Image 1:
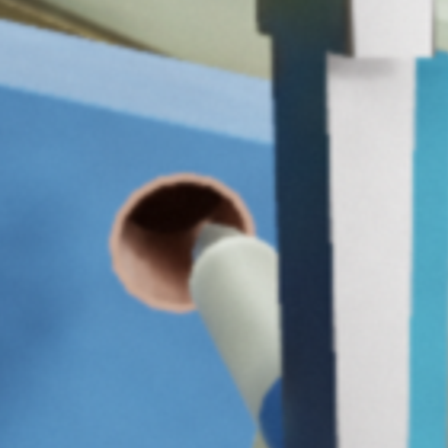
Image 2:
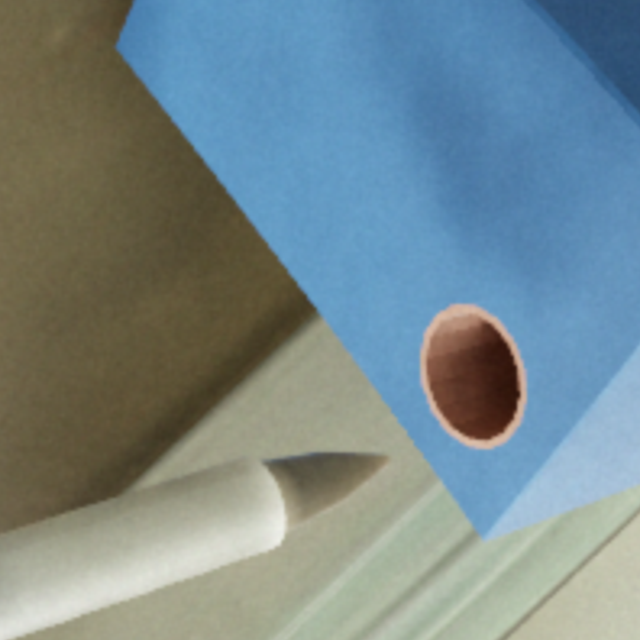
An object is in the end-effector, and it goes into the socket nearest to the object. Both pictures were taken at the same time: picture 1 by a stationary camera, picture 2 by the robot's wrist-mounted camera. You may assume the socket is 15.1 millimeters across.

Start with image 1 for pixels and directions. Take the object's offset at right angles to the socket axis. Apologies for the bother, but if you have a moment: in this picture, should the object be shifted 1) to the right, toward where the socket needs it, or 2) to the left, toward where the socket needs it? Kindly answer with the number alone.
2
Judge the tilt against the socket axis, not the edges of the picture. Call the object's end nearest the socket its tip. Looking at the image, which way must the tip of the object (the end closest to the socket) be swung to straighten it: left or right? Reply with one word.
right
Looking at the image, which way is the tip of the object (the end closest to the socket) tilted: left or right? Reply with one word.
left
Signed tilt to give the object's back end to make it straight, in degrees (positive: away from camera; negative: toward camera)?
-5°
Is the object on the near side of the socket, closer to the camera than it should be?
Yes
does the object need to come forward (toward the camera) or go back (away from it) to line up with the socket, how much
back, 6.5 mm
